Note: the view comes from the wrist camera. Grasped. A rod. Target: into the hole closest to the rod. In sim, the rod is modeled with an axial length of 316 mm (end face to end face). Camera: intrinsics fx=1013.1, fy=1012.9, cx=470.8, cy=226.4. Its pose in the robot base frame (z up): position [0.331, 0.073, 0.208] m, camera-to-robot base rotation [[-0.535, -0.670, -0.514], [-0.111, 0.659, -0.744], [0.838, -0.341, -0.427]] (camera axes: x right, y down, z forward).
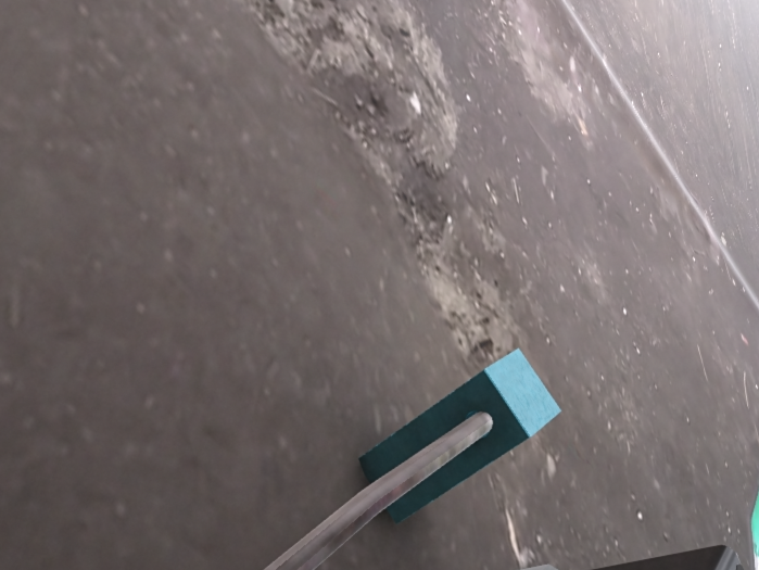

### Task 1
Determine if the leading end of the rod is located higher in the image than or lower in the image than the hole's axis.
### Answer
Higher
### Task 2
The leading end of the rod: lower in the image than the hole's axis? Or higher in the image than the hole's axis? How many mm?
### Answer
4.4 mm higher
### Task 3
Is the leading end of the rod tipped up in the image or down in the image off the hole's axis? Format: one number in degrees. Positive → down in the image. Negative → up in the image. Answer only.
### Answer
-1
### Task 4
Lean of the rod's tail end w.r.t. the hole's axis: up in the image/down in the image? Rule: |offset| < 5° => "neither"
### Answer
neither
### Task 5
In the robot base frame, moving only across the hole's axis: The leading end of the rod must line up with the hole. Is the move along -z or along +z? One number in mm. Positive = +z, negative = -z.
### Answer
-7.2
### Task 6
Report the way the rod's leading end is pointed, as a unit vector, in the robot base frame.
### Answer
[-0.60, -0.80, 0.00]
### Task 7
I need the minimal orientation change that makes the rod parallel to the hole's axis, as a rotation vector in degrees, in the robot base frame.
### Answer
[0, 0, -1]
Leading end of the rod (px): (485, 420)
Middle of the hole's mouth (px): (477, 424)
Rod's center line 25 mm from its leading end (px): (454, 443)
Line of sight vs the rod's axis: 30°
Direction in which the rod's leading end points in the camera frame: [0.41, -0.13, 0.90]
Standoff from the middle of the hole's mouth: 7.0 mm
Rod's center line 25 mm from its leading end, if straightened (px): (454, 442)
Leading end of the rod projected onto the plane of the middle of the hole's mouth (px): (493, 414)
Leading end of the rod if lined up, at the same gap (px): (469, 430)
